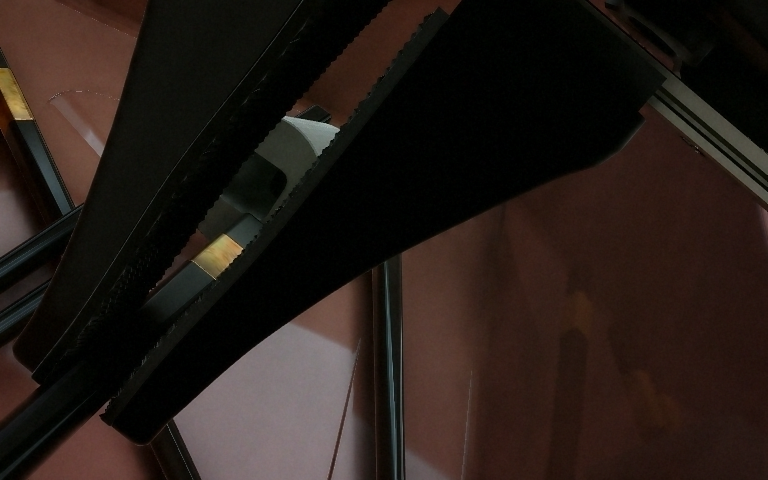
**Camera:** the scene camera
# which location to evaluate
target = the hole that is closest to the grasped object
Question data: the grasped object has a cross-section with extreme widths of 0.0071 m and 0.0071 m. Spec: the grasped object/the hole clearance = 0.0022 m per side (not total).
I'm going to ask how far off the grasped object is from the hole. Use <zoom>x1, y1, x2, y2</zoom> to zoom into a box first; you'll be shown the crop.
<zoom>110, 100, 400, 390</zoom>
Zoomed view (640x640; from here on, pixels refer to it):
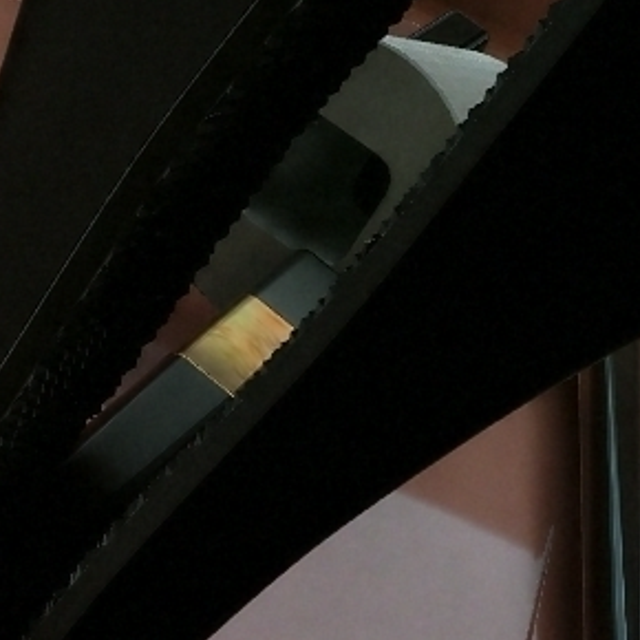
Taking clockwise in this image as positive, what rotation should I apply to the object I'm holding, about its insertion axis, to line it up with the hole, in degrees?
-6°
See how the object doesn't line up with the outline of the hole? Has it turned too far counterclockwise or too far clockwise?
clockwise
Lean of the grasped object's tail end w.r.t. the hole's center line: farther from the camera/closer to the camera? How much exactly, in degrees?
1° closer
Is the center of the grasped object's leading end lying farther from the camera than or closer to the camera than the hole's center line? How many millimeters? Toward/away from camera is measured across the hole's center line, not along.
1 mm farther
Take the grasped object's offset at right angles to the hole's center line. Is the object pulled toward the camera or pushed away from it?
pushed
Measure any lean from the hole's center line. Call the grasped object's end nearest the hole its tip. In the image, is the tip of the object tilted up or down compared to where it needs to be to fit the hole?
up
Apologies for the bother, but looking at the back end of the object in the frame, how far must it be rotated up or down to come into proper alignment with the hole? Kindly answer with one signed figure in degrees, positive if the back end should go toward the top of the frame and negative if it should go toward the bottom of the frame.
+10°
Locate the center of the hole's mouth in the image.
(314, 188)
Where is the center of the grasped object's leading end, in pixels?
(309, 294)
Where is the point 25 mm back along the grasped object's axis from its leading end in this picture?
(229, 367)
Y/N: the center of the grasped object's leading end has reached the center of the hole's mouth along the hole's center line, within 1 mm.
yes
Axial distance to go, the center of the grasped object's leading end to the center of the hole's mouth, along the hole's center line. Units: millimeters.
1 mm
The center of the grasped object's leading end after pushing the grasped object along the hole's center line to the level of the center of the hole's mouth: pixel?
(311, 293)
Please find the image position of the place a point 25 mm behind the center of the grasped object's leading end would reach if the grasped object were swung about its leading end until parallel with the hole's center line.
(214, 312)
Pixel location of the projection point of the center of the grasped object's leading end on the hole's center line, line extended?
(311, 188)
